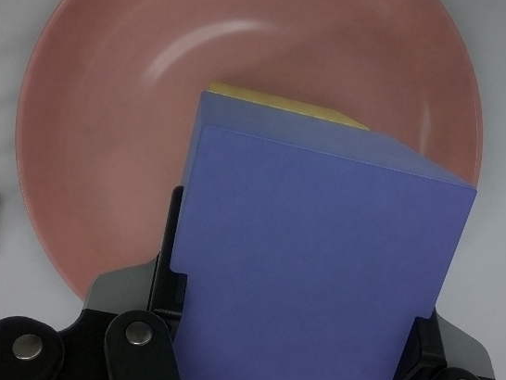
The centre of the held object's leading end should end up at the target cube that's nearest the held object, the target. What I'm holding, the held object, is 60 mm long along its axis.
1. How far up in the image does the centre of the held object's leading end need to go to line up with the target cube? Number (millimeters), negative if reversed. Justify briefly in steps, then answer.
Leading end at [273, 204], target cube at [269, 191]
Gap along the axis ≈ 26.6 mm
Pushed straight on, it lands at [266, 184]
Its miss has a component of 7.0 px up in the image
Scale that way ≈ 2.73 px/mm
Offset = 7.0 / 2.73 = 2.6 mm
=> -2.6
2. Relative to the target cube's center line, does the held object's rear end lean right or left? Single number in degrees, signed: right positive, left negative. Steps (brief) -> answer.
Leading end at [273, 204]
50 mm back along its center line: [299, 269]
If it were straight, that would be at [293, 261]
The difference has a component of 5.9 px right
At about 4.33 px/mm, that's 5.9 / 4.33 = 1.4 mm
Its rear end leans asin(1.4 / 50) = 2° that way, so its leading end points left
=> +2
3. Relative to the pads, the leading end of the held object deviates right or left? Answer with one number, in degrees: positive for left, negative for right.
0
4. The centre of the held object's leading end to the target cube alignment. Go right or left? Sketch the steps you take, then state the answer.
Leading end at [273, 204], target cube at [269, 191]
Gap along the axis ≈ 26.6 mm
Pushed straight on, it lands at [266, 184]
Its miss has a component of 3.7 px left
Scale that way ≈ 2.79 px/mm
Offset = 3.7 / 2.79 = 1.3 mm
=> right
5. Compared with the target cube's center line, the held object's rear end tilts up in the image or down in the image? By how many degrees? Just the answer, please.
down, 2°
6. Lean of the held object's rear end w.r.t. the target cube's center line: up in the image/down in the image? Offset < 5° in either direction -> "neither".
neither
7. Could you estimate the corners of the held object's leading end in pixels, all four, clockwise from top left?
[201, 89], [390, 135], [335, 305], [160, 270]
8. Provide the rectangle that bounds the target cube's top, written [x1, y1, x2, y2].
[171, 89, 372, 284]
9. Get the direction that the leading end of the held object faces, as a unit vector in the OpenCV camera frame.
[-0.07, -0.30, 0.95]
